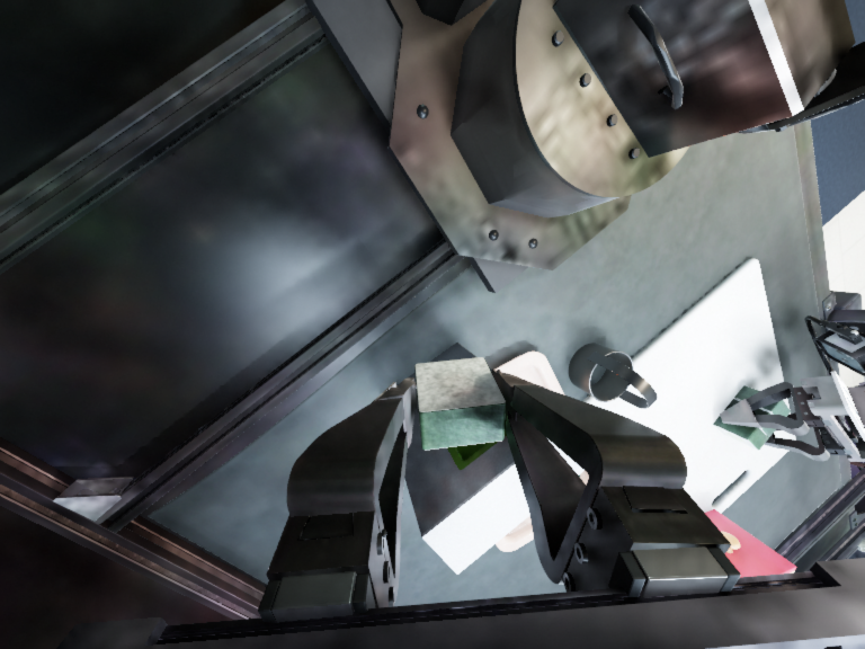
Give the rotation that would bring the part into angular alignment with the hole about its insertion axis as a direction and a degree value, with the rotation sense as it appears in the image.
anticlockwise 14 deg

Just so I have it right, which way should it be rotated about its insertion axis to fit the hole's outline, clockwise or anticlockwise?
Anticlockwise

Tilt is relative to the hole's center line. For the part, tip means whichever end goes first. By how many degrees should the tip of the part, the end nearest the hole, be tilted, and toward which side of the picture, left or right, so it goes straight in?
25° to the right

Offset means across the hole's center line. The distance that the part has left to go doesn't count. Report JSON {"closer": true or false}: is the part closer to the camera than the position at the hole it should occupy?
{"closer": true}

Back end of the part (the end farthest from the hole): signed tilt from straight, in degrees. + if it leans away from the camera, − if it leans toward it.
-9°

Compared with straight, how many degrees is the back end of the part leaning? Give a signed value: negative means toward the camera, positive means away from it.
-9°

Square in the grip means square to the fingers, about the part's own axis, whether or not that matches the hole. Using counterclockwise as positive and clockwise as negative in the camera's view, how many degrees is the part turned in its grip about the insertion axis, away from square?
+3°

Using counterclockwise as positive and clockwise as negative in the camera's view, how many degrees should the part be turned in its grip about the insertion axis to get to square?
-3°

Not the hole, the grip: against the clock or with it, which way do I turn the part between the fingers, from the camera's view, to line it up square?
with
